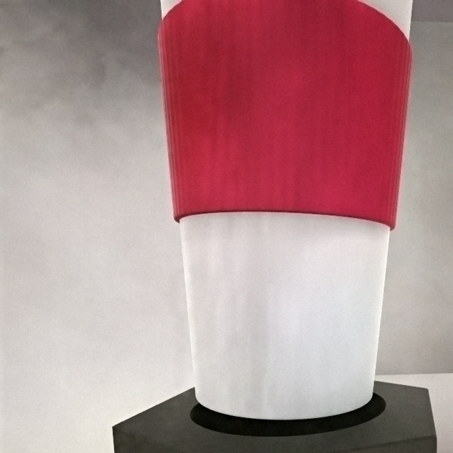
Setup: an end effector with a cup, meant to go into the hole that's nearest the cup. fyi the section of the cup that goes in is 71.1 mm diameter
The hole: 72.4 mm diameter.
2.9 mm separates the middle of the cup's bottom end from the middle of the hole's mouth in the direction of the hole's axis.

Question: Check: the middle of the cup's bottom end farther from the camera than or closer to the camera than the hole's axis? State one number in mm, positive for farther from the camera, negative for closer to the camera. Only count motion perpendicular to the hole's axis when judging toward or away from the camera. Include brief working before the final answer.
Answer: Leading end at (286, 393), hole at (290, 404)
Gap along the axis ≈ 2.9 mm
Pushed straight in, it lands at (286, 400)
Its miss has a component of 3.9 px farther from the camera
Scale that way ≈ 0.67 px/mm
Offset = 3.9 / 0.67 = 5.8 mm
Answer: 5.8
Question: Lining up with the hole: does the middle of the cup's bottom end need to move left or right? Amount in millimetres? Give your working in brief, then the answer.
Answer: Leading end at (286, 393), hole at (290, 404)
Gap along the axis ≈ 2.9 mm
Pushed straight in, it lands at (286, 400)
Its miss has a component of 3.7 px left
Scale that way ≈ 2.61 px/mm
Offset = 3.7 / 2.61 = 1.4 mm
Answer: 1.4 mm right
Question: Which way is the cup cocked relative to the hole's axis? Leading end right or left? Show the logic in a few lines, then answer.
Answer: Leading end at (286, 393)
50 mm back along its center line: (287, 263)
If it were straight, that would be at (281, 263)
The difference has a component of 5.7 px right
At about 2.67 px/mm, that's 5.7 / 2.67 = 2.1 mm
Its top leans asin(2.1 / 50) = 2° that way, so its leading end points left
Answer: left
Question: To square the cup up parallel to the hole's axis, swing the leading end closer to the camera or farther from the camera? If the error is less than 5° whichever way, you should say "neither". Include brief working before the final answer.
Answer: If it were straight, the cup would be seen about 76° from end-on
It's seen about 75° from end-on
Its top leans 76 - 75 = 1° closer to the camera, so its leading end points farther from the camera
Answer: neither
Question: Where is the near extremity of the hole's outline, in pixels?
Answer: (291, 436)
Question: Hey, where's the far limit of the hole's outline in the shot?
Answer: (289, 383)
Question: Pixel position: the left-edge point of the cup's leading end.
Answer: (197, 393)
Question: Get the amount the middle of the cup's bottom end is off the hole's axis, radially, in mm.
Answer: 5.9
